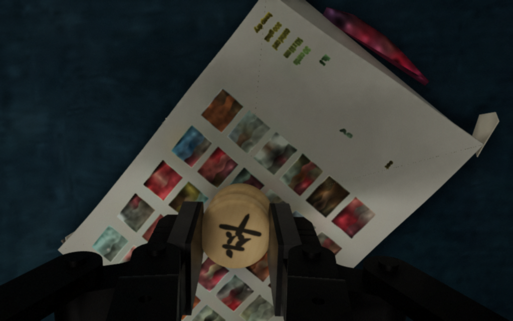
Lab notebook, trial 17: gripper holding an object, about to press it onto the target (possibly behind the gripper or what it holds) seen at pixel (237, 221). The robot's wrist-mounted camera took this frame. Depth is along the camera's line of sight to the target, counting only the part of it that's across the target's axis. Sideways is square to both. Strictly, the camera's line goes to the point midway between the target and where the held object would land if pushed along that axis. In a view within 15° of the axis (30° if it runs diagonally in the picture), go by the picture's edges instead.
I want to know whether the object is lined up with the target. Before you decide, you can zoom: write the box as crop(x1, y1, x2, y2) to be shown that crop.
crop(160, 170, 290, 300)
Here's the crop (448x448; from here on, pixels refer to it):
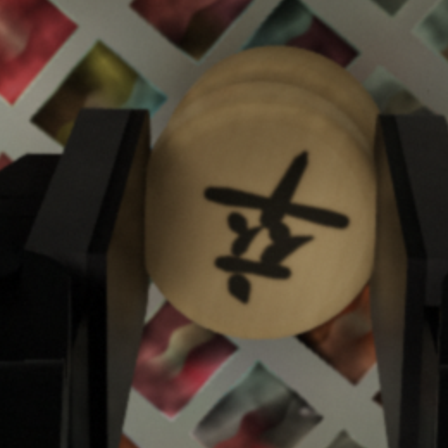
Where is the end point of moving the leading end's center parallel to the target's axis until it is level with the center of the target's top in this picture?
(271, 174)
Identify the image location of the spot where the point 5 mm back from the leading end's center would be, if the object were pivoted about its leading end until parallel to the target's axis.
(252, 211)
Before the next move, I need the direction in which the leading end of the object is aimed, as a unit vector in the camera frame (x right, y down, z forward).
[-0.03, -0.18, 0.98]
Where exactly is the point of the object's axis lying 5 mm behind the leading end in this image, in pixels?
(261, 209)
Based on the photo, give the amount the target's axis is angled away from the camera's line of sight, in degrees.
23°
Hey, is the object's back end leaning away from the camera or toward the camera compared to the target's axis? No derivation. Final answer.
toward
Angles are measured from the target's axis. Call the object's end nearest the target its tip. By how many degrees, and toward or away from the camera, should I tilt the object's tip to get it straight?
7 degrees, toward the camera.
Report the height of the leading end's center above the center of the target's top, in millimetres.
5.9 mm
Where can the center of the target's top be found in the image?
(268, 176)
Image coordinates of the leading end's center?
(261, 194)
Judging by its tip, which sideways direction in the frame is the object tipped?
Left
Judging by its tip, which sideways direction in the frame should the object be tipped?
Right
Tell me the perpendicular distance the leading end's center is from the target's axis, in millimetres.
0.5 mm
